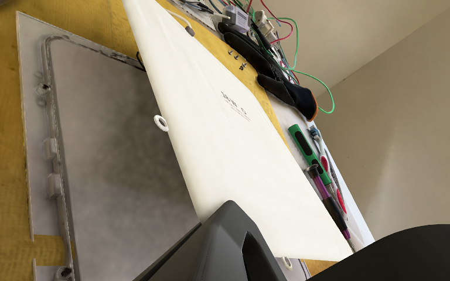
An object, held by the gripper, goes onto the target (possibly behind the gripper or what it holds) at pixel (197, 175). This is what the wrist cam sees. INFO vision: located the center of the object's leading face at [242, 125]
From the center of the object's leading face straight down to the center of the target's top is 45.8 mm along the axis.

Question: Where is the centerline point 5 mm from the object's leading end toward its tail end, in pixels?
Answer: [248, 120]
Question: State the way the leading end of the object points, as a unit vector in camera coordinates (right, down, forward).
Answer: [-0.76, 0.59, 0.28]
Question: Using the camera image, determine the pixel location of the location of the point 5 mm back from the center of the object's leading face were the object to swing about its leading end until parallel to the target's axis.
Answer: [248, 121]
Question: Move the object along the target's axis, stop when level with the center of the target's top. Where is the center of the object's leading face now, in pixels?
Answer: [198, 157]
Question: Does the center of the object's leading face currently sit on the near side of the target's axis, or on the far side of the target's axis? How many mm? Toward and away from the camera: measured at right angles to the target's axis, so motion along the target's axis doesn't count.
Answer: far side, 15.2 mm
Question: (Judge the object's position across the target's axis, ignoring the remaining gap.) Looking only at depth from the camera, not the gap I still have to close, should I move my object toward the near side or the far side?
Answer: Toward the near side.
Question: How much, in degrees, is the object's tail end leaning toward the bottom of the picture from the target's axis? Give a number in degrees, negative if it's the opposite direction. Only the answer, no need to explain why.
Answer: -1
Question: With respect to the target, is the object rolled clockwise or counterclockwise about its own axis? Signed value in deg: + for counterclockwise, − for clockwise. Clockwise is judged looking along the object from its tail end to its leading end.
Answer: -7
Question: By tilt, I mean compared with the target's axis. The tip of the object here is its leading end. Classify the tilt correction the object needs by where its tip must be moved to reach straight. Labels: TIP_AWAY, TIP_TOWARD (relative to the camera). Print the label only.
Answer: TIP_AWAY
